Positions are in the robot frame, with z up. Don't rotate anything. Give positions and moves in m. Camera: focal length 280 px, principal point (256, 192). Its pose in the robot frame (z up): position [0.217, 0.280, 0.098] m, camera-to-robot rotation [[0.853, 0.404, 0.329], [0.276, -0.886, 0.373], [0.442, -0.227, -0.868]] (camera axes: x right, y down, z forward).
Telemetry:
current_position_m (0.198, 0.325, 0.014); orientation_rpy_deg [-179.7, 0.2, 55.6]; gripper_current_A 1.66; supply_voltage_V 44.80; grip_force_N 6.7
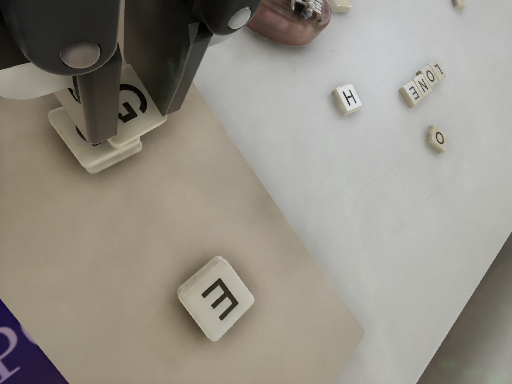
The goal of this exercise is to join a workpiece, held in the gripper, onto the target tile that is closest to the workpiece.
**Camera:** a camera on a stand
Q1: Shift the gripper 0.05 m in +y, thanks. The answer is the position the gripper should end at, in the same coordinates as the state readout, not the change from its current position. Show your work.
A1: Now at (0.198, 0.325, 0.014)
Move by (0.000, 0.050, 0.000)
x: 0.198 + 0.000 = 0.198
y: 0.325 + 0.050 = 0.375
z: 0.014 + 0.000 = 0.014
Final answer: (0.198, 0.375, 0.014)
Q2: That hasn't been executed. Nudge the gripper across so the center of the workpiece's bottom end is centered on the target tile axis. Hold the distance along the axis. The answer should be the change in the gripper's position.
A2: (-0.005, -0.007, 0.000)
